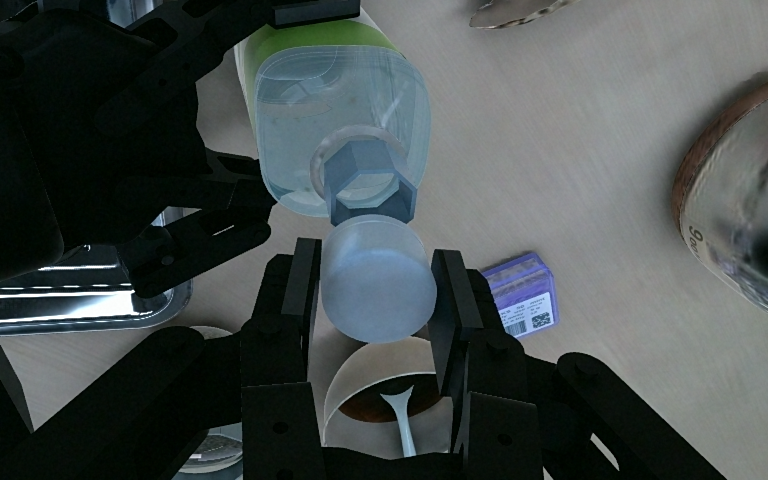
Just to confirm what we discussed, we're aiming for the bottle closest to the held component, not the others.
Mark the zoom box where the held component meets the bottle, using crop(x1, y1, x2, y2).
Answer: crop(250, 120, 480, 350)
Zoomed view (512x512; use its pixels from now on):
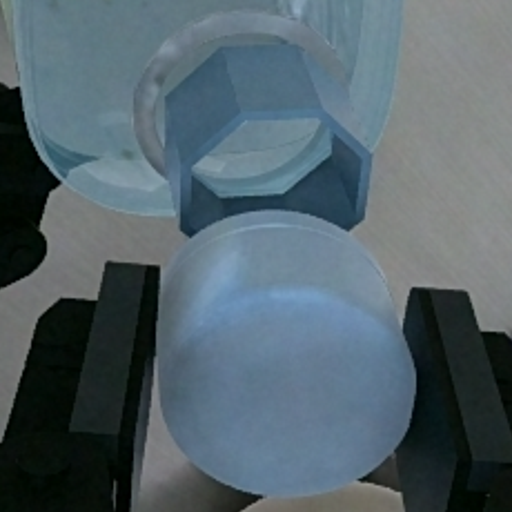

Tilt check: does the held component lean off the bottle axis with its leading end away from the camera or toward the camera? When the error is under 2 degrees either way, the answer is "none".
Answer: Away

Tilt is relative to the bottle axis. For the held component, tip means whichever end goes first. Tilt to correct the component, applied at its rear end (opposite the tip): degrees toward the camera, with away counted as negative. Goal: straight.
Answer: -11°

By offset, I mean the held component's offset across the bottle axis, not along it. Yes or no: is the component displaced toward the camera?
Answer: No

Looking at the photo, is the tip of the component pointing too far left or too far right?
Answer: It's pointing too far right.

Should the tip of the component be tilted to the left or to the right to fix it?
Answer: The tip should be tilted to the left.
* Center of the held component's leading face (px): (273, 314)
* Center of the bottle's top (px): (274, 193)
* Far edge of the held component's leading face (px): (298, 408)
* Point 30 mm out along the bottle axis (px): (322, 343)
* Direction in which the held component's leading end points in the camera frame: [-0.03, -0.50, 0.86]

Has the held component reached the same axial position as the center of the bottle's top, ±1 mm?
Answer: No
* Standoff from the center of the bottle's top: 9 mm
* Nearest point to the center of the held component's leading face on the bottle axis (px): (287, 233)
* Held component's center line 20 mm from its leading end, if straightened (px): (302, 420)
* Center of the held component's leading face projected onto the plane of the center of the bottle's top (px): (261, 272)
